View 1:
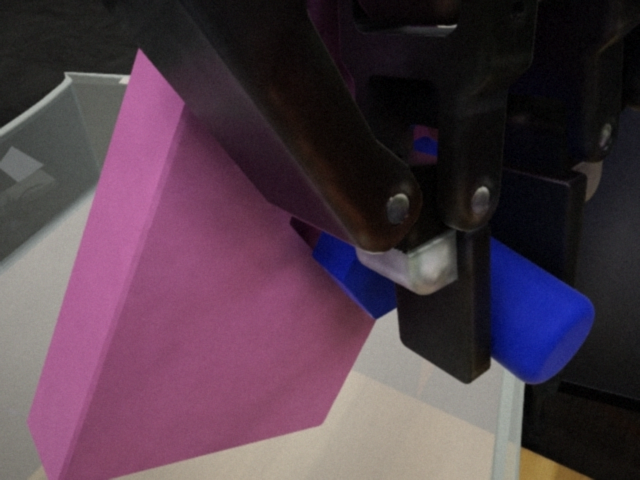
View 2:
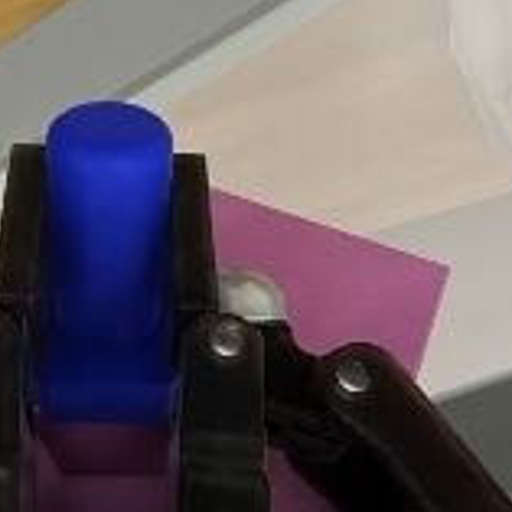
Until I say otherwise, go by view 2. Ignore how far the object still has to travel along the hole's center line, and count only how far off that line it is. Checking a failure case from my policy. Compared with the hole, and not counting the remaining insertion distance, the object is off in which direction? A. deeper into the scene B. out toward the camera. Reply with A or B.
A
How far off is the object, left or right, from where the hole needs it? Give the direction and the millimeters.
4 mm left
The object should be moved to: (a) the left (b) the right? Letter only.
b
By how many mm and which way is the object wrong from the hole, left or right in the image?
4 mm left
